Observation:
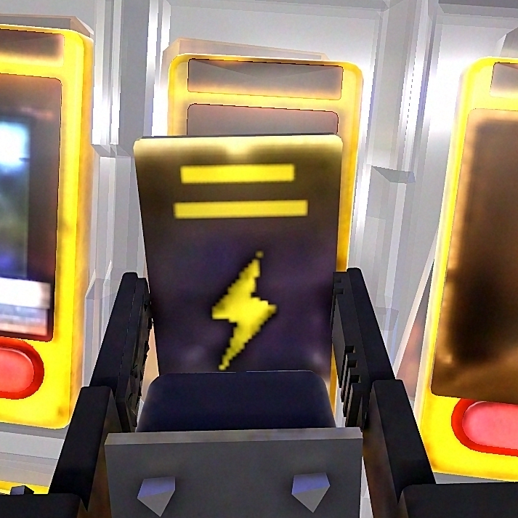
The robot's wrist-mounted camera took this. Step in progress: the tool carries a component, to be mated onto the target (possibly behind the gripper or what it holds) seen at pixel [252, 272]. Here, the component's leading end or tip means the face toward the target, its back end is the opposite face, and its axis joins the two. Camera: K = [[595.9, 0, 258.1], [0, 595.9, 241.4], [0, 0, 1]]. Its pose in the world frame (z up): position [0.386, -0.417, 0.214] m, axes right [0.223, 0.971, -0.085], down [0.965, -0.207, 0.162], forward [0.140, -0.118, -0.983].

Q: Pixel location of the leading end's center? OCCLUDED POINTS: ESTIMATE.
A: [242, 297]
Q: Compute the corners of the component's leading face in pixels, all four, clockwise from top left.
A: [133, 136], [341, 132], [327, 421], [165, 425]
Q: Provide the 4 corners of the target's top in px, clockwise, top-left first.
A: [168, 51], [365, 61], [329, 472], [154, 454]
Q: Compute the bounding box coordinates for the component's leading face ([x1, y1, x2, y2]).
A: [133, 132, 341, 425]
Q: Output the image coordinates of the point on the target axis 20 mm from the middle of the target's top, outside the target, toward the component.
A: [246, 287]
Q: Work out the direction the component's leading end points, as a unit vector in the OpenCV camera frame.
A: [-0.02, -0.45, 0.89]
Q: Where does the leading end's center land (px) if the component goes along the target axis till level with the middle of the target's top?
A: [253, 273]
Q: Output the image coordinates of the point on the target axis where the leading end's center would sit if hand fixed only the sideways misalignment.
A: [242, 295]
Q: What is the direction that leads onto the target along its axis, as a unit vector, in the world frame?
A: [0.00, 0.00, -1.00]
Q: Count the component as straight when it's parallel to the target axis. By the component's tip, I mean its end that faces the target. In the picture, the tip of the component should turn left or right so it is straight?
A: right
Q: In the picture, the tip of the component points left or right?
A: left
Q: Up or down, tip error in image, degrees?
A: Up 17°
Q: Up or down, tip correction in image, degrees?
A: Down 17°
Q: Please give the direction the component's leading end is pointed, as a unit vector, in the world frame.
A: [-0.32, -0.03, -0.95]
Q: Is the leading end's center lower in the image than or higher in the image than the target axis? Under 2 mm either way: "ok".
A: ok
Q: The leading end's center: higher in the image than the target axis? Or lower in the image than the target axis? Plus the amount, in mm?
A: 0.4 mm lower
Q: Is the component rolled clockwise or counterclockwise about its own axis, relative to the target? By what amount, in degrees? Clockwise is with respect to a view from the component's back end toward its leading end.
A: 4° counterclockwise
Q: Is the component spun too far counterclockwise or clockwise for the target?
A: Counterclockwise
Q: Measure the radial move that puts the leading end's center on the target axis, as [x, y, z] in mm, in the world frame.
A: [-0.4, 0.0, 0.0]
